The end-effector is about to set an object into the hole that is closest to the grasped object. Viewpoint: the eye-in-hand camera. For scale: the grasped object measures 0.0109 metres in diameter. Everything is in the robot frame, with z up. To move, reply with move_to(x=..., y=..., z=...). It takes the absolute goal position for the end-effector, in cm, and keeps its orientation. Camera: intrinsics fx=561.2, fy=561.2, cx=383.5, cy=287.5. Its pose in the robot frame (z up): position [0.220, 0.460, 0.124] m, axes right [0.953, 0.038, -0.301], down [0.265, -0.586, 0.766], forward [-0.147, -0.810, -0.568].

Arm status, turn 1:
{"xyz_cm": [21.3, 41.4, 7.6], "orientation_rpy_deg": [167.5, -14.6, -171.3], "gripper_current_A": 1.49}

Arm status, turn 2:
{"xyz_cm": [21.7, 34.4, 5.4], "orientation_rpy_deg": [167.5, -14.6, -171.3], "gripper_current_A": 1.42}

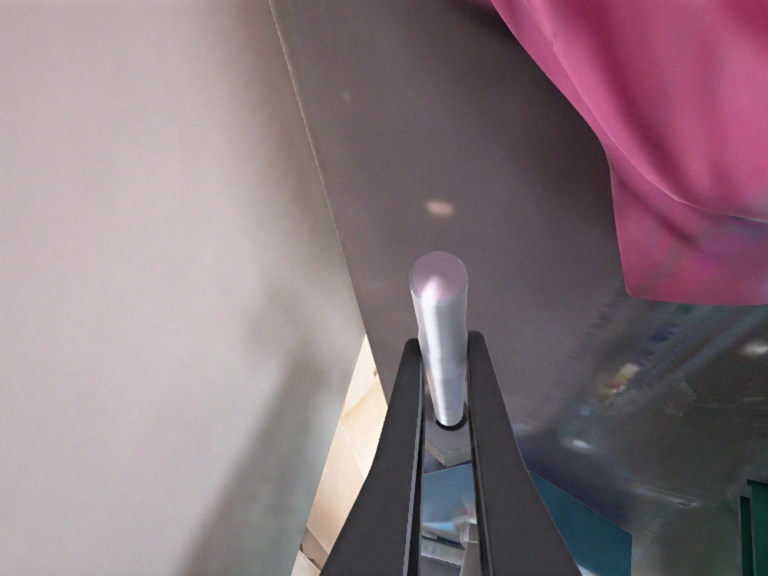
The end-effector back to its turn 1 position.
move_to(x=21.3, y=41.4, z=7.6)
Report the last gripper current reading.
1.42 A
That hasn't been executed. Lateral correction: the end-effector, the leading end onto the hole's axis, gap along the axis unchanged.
move_to(x=21.7, y=34.4, z=5.4)
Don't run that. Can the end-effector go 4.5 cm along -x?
move_to(x=17.2, y=34.4, z=5.4)
